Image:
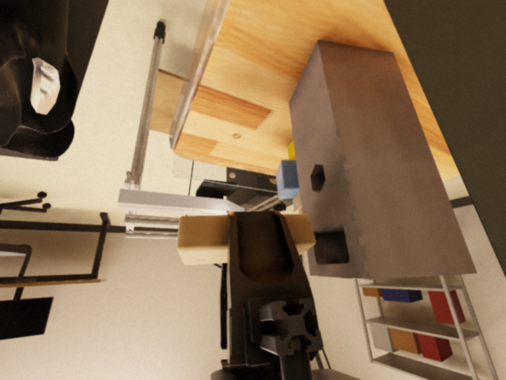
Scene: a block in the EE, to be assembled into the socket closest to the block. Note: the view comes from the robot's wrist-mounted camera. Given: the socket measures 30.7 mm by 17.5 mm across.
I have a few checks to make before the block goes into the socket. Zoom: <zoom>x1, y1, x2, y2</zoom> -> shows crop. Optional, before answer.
<zoom>100, 80, 400, 380</zoom>
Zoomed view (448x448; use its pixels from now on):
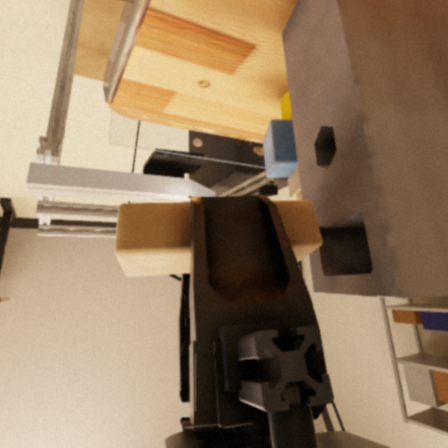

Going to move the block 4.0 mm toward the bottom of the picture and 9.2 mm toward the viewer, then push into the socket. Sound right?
Not yet. Roll the block 11° clockwise, as seen from its back end. Then make that move, and guide it straight in.

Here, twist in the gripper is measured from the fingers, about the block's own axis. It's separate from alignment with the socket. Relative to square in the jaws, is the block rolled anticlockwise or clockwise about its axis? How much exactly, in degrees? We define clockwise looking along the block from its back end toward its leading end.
1° clockwise

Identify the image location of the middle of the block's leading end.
(302, 235)

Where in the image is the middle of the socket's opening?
(340, 246)

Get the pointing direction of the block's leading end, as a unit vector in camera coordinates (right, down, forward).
[0.98, 0.01, 0.19]

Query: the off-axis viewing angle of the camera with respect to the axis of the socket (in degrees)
60

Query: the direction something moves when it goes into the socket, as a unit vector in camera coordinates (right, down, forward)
[0.98, 0.03, 0.18]

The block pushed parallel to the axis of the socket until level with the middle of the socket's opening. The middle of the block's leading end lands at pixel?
(326, 235)
